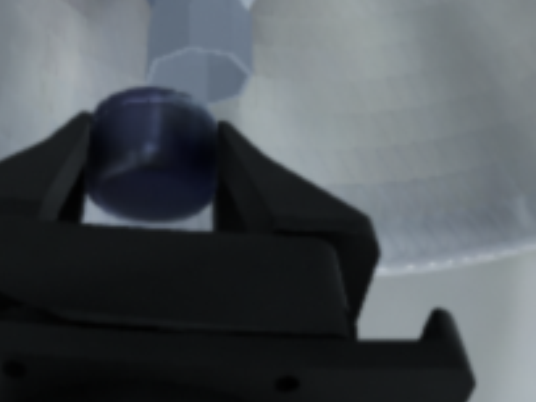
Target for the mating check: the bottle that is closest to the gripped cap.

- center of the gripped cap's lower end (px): [154, 120]
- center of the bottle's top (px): [198, 78]
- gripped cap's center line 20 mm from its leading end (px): [150, 183]
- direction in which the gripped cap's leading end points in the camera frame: [0.02, -0.81, 0.58]
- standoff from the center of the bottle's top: 0.0094 m
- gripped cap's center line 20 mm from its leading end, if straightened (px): [151, 187]
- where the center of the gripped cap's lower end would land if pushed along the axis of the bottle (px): [155, 91]
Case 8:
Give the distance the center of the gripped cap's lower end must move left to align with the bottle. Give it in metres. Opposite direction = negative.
-0.0118
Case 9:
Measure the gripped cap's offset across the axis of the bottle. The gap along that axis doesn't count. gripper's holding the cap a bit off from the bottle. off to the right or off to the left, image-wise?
to the left
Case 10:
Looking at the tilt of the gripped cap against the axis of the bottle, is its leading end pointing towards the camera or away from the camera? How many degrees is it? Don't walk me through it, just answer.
away, 6°
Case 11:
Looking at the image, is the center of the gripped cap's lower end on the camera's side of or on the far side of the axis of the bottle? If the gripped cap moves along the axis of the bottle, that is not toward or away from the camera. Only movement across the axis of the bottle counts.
far side
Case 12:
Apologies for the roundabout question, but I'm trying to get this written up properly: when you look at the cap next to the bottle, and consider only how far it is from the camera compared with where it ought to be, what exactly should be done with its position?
Move it closer to the camera
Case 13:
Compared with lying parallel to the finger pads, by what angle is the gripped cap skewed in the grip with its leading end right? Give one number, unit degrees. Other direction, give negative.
0
